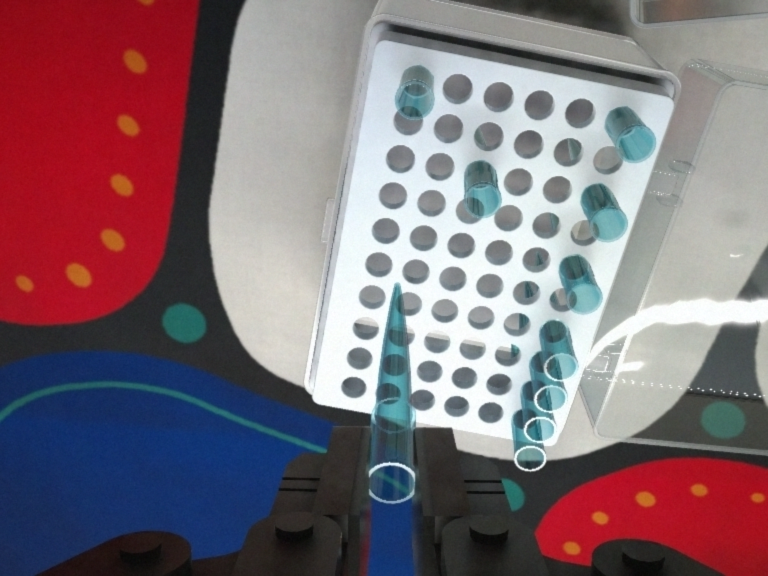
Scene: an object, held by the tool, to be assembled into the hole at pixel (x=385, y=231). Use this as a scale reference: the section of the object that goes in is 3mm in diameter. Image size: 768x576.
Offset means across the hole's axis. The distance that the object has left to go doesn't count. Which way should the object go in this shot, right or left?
It should go left.
